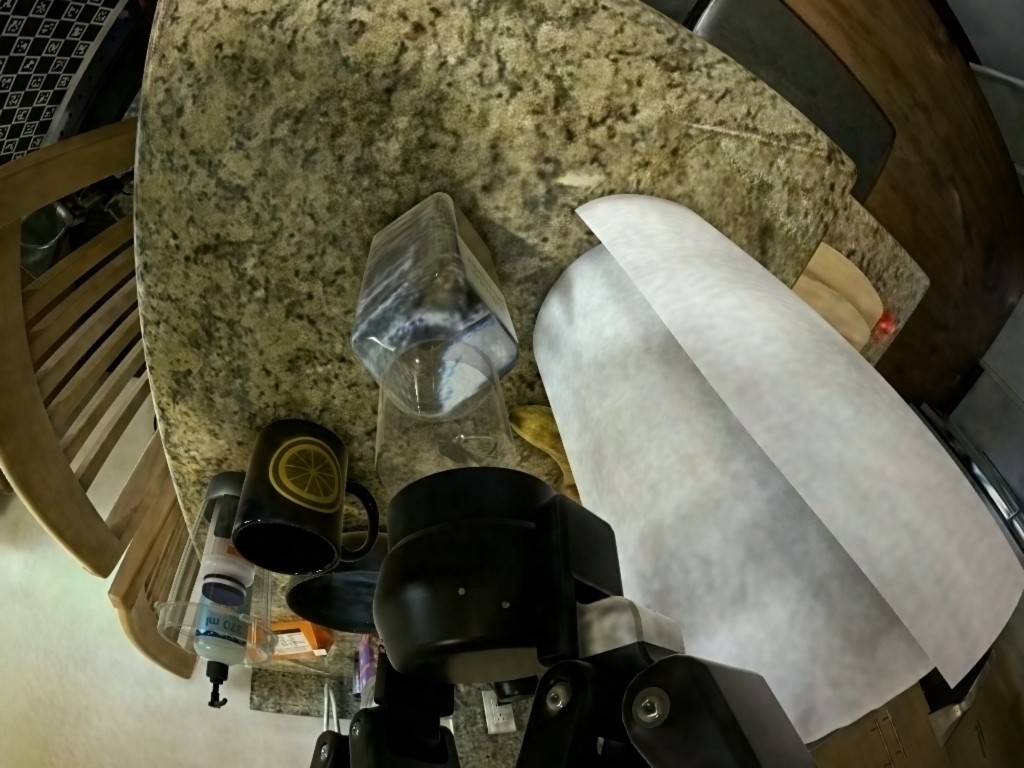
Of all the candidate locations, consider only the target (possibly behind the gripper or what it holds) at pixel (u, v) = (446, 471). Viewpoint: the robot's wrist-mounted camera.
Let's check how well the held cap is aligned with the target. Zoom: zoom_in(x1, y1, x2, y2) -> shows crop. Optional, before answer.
zoom_in(210, 270, 670, 730)
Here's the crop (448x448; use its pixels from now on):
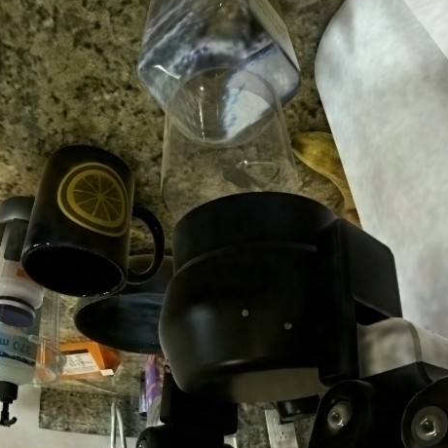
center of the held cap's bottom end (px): (256, 241)
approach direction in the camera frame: [-0.17, -0.64, 0.75]

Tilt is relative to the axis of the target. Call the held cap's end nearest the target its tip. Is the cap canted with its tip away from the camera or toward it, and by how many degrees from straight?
Tip toward the camera, 2°

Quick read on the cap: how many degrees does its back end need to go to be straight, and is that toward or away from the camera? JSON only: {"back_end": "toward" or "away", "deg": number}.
{"back_end": "toward", "deg": 2}
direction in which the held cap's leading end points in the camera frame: [-0.13, -0.68, 0.73]
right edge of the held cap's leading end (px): (339, 233)

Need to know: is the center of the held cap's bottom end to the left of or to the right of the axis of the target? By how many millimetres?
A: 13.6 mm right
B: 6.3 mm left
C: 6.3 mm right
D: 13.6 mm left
C

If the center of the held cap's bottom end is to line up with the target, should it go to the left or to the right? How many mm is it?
left, 6.3 mm
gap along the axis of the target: 20.4 mm
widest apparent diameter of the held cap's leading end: 169 px
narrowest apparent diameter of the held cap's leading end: 86 px
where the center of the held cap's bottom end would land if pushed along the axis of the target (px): (249, 186)

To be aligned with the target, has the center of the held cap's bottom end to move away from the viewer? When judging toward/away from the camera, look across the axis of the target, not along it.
yes

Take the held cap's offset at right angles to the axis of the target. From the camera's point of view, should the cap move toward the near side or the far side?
Toward the far side.
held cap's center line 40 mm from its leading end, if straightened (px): (277, 377)

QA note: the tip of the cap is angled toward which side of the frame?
Right
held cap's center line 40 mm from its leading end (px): (271, 379)
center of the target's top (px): (230, 196)
